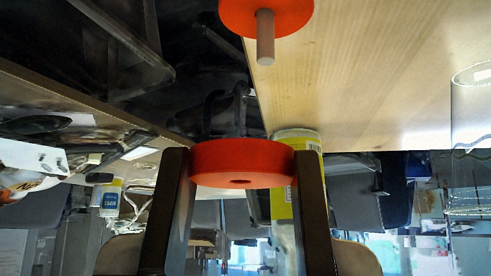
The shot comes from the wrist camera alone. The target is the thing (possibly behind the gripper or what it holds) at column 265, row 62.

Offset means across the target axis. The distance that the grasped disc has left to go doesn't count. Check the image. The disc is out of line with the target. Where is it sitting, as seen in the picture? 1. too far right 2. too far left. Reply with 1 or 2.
2
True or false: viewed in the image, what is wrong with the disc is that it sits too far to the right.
False
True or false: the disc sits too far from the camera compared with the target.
True
